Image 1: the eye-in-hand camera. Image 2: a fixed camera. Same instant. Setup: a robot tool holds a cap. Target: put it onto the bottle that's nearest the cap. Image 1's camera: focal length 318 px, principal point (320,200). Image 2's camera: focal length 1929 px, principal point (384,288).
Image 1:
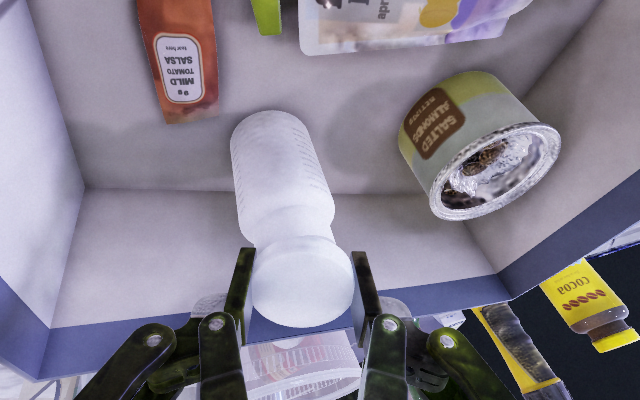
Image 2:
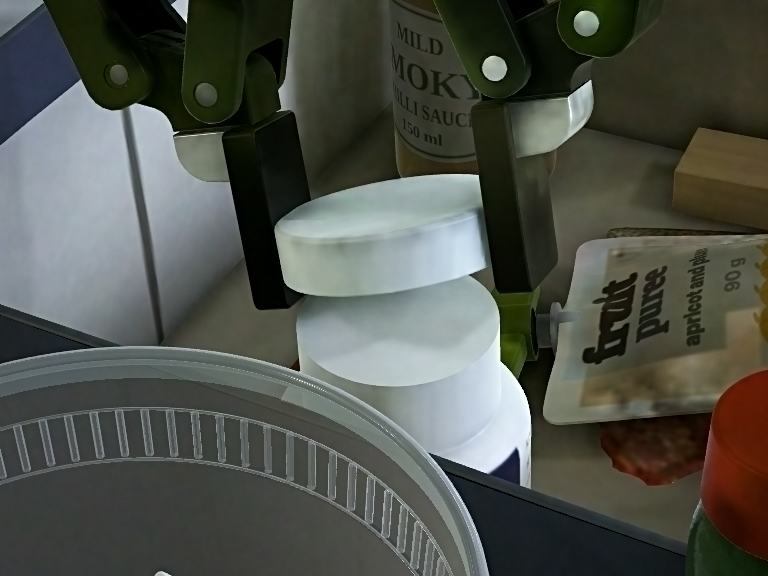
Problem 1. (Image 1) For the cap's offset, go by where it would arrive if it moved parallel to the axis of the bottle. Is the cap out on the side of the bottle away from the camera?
No
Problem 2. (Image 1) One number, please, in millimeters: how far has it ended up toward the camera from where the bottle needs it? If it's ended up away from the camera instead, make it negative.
+4.6 mm
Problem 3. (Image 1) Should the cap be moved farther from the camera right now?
Yes
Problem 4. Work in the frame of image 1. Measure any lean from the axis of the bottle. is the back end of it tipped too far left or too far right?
left
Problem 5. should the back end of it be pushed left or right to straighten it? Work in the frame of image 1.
right
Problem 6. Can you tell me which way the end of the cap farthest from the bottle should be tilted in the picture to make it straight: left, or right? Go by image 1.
Right
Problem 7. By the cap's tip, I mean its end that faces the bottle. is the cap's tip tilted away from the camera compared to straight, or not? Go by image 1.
yes
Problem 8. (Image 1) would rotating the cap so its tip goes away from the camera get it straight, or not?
no
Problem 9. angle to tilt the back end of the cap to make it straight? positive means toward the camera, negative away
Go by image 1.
-20°
